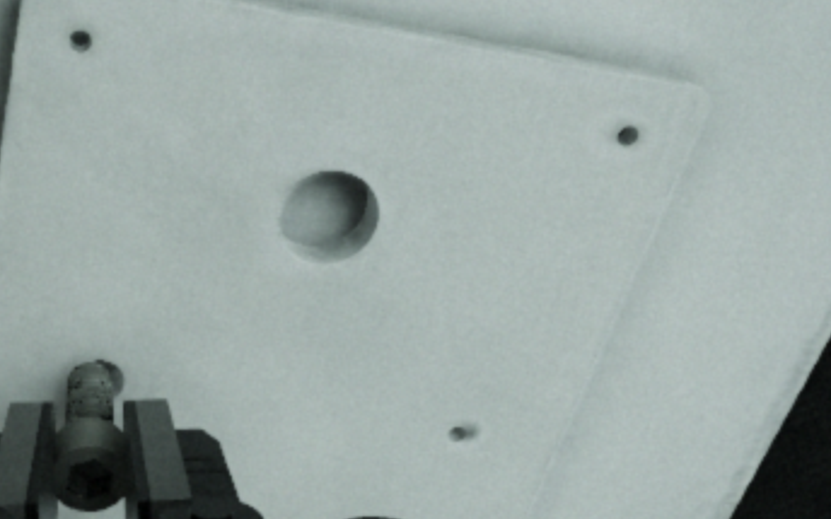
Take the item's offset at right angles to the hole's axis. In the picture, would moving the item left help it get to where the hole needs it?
No
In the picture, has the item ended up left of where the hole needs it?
Yes
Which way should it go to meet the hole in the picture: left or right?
Right
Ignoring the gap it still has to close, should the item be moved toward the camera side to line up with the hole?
No
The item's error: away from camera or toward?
Toward the camera.
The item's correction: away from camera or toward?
Away from the camera.
